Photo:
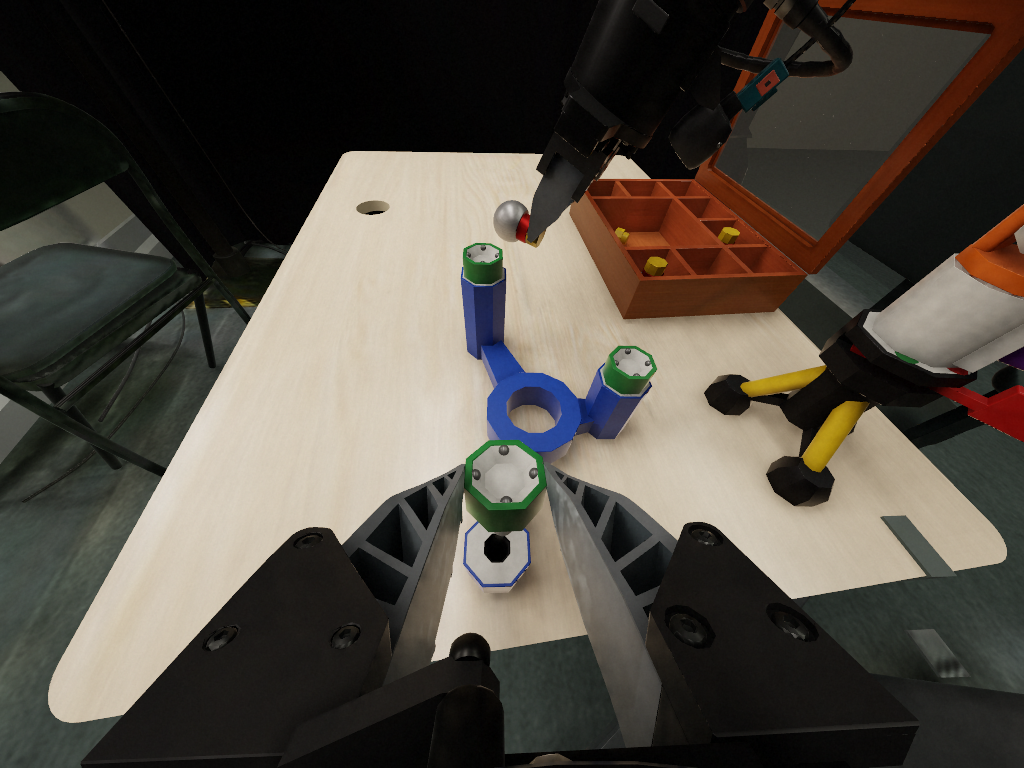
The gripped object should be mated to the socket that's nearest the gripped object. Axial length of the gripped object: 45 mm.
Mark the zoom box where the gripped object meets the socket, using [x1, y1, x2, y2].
[440, 470, 560, 590]
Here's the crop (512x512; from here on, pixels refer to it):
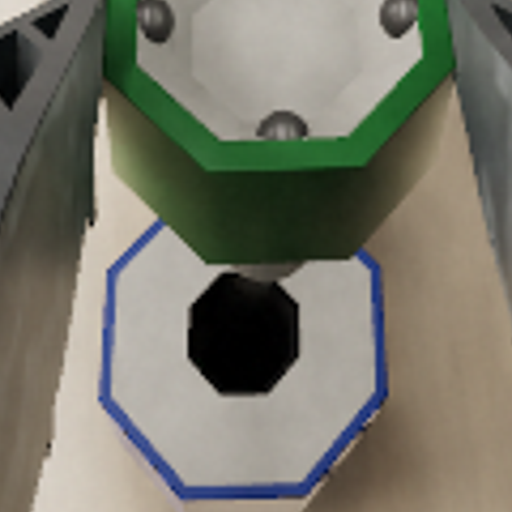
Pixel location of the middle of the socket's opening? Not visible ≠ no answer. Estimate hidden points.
[244, 331]
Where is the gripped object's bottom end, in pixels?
[266, 238]
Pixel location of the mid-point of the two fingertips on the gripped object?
[275, 53]
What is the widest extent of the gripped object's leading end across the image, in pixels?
96 px
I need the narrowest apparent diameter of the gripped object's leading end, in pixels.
95 px
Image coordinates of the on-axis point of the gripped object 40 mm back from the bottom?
[276, 37]
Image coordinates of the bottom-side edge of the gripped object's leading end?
[265, 287]
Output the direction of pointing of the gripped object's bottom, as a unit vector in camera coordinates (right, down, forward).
[-0.04, 0.75, 0.66]
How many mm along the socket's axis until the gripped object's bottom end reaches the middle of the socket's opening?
Unclear when looking along the axis: roughly 25 to 45 mm. A look from the side would help.
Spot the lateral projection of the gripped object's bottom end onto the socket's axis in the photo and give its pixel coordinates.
[248, 274]
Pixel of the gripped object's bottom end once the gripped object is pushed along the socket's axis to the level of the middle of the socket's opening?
[259, 300]
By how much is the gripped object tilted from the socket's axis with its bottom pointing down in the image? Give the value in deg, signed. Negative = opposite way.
11.5
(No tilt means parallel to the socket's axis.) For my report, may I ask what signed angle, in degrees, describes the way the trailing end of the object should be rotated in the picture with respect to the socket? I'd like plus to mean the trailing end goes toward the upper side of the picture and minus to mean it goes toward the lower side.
-11.5°
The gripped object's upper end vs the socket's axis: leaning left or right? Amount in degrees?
left, 0.4°
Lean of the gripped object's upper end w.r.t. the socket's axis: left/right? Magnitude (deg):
left, 0.4°
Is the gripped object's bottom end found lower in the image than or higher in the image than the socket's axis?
higher
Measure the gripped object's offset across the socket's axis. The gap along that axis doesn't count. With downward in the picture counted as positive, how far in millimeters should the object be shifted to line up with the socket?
+3.7 mm
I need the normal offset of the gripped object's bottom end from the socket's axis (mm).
4.1 mm
